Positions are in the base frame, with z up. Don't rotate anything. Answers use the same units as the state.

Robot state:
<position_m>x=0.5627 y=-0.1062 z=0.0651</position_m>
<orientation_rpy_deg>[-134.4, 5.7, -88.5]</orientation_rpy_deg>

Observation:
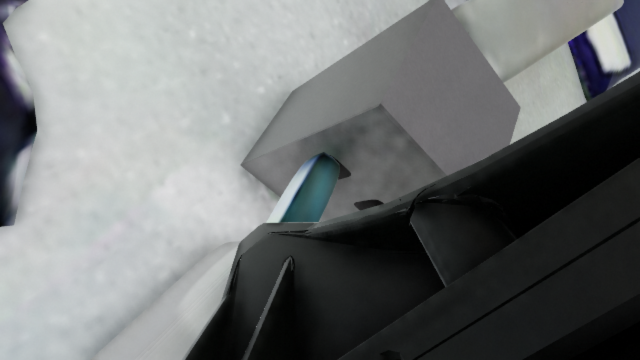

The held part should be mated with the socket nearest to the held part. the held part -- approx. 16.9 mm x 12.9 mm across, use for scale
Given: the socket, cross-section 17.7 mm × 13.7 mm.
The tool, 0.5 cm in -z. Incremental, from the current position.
x=0.0000 y=0.0000 z=-0.0050
